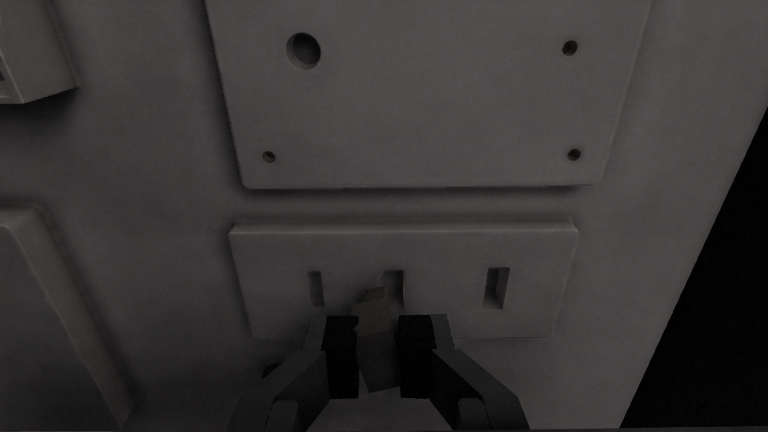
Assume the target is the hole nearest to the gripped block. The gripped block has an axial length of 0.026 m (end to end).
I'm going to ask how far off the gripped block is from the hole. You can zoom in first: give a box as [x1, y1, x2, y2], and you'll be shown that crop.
[300, 230, 500, 430]
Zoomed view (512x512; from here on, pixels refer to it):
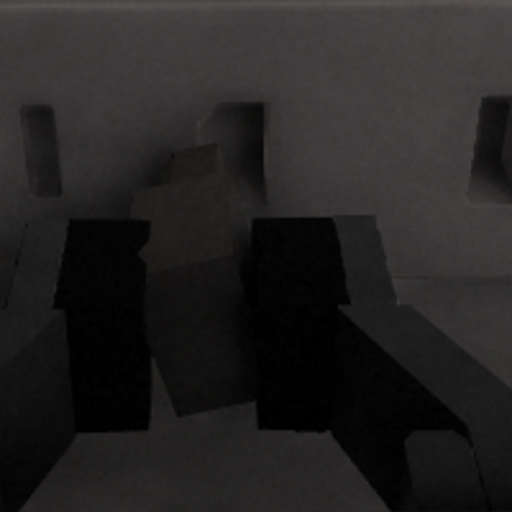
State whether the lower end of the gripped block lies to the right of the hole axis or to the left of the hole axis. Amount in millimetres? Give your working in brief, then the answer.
Leading end at x=204, y=198, hole at x=232, y=155
Gap along the axis ≈ 7.1 mm
Pushed straight in, it lands at x=204, y=164
Its miss has a component of 28.3 px to the left
Scale that way ≈ 7.11 px/mm
Offset = 28.3 / 7.11 = 4.0 mm
So: left, 4.0 mm
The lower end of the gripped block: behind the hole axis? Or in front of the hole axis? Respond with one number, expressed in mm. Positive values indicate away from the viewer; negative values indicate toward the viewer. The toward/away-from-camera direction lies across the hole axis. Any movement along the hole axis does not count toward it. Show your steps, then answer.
Leading end at x=204, y=198, hole at x=232, y=155
Gap along the axis ≈ 7.1 mm
Pushed straight in, it lands at x=204, y=164
Its miss has a component of 8.2 px away from the viewer
Scale that way ≈ 5.51 px/mm
Offset = 8.2 / 5.51 = 1.5 mm
So: 1.5
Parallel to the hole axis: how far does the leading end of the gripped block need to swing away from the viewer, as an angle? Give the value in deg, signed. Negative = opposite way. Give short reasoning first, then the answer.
Leading end at x=204, y=198
20 mm back along its center line: x=203, y=302
If it were straight, that would be at x=202, y=316
The difference has a component of 13.0 px toward the viewer
At about 5.99 px/mm, that's 13.0 / 5.99 = 2.2 mm
Its back end leans asin(2.2 / 20) = 6° that way, so its leading end points away from the viewer
So: -6
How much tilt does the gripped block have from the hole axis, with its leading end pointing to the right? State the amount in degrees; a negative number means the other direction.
0
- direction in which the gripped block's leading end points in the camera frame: [-0.01, -0.40, 0.92]
